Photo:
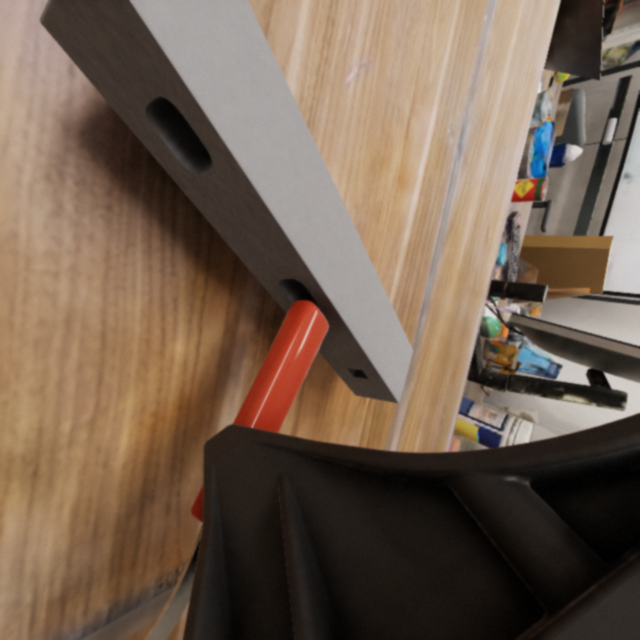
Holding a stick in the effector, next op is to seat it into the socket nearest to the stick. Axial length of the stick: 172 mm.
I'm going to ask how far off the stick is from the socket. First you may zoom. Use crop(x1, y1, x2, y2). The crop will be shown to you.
crop(210, 220, 430, 440)
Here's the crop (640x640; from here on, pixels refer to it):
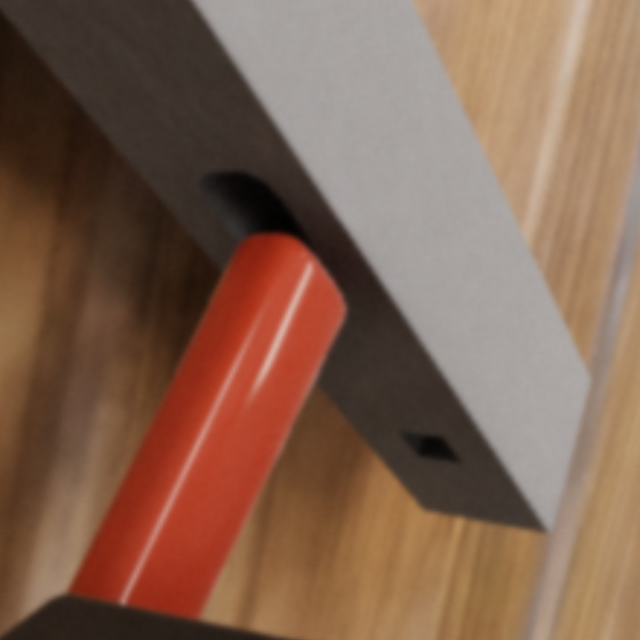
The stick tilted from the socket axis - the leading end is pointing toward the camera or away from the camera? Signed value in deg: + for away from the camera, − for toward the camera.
0.1
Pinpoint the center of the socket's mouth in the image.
(257, 219)
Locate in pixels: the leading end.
(300, 264)
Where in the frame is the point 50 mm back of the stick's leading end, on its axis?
(151, 564)
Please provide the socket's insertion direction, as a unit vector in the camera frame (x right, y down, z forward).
[0.37, -0.79, 0.49]
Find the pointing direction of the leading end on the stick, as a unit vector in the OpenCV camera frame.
[0.37, -0.79, 0.49]
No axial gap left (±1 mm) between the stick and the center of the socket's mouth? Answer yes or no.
No
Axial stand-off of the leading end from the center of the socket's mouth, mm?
4.0 mm
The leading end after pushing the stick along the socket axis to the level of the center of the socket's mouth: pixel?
(310, 244)
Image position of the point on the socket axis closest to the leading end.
(247, 238)
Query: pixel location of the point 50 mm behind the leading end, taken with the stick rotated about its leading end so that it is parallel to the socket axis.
(153, 565)
